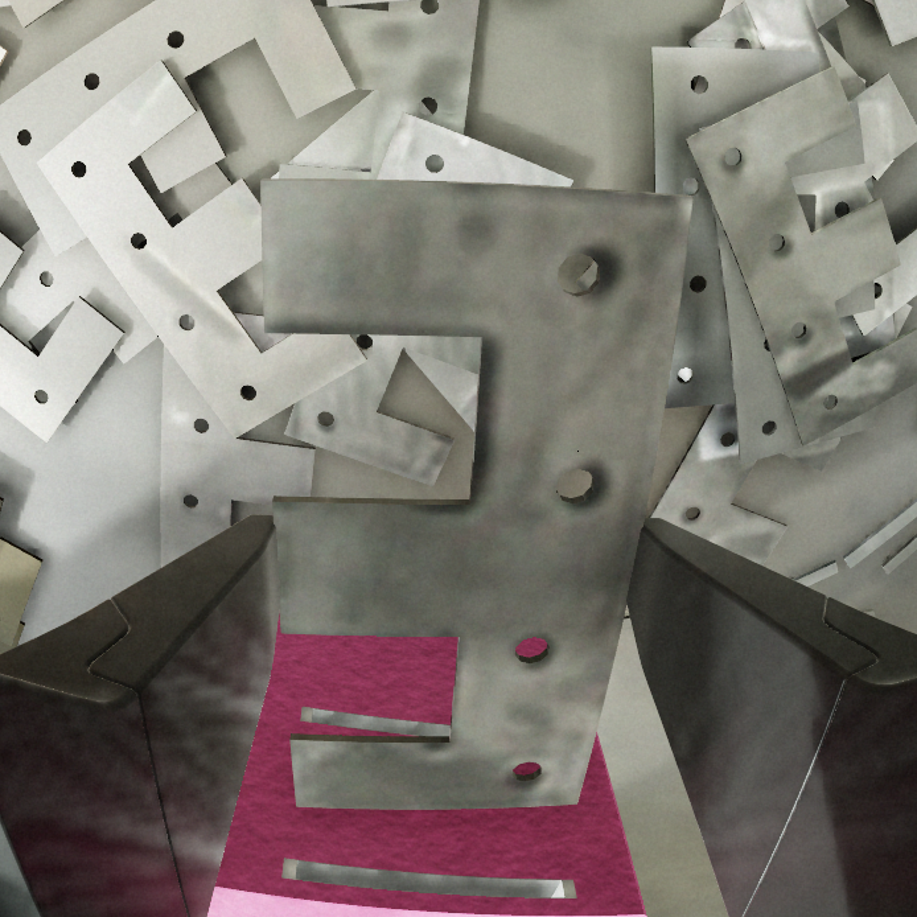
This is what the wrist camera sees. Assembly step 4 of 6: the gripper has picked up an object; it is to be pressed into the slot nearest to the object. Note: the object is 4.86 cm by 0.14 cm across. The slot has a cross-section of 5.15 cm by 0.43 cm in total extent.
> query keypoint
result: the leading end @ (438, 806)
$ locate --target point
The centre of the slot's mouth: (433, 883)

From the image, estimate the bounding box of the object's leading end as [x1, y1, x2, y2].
[296, 798, 577, 806]
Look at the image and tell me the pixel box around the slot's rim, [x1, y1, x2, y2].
[295, 860, 564, 897]
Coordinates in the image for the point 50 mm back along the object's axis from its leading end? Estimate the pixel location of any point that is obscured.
(458, 577)
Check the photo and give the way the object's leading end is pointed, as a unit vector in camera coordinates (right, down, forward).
[-0.02, 0.92, 0.39]
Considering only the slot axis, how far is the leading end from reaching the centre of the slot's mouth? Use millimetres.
21.4 mm
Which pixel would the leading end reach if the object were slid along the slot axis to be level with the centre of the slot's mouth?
(414, 872)
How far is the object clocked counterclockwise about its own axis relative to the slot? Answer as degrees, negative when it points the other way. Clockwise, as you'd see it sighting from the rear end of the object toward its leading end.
0
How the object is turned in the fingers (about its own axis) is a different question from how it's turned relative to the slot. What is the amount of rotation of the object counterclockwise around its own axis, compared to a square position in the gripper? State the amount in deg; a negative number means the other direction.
0
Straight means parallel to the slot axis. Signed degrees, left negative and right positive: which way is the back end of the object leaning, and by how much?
-8°
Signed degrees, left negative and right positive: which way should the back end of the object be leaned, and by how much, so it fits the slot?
+8°
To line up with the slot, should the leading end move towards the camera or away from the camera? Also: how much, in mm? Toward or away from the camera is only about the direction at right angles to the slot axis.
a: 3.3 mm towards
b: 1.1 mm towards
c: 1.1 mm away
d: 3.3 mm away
b
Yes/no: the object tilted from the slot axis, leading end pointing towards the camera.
no
